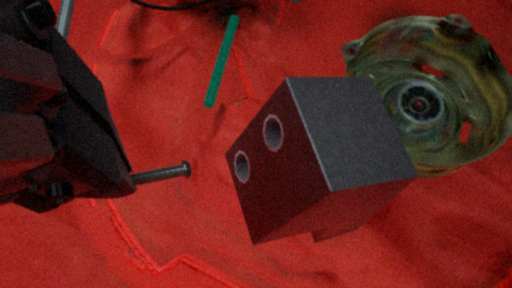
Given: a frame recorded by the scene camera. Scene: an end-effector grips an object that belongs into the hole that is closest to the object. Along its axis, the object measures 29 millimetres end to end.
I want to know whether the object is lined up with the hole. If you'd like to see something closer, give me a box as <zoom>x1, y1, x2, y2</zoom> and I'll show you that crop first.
<zoom>100, 70, 280, 250</zoom>
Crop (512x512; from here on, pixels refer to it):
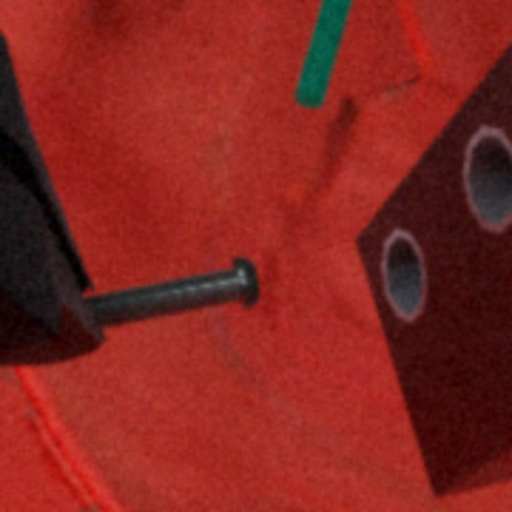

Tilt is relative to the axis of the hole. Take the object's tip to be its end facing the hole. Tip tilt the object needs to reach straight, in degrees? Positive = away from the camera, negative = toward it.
+14°

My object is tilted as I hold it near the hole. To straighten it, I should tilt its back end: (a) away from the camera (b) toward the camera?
b

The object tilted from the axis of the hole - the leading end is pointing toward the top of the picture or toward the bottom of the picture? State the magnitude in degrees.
up, 5°

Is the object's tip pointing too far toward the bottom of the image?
No

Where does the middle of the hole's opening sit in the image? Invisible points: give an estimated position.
(403, 275)

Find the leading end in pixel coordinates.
(258, 279)

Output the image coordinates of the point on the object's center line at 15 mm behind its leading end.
(128, 306)

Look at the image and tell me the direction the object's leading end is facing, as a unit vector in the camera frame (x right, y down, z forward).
[0.94, -0.18, 0.29]

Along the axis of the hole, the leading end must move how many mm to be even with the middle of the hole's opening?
19.0 mm

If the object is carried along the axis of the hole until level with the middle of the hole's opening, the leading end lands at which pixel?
(400, 262)
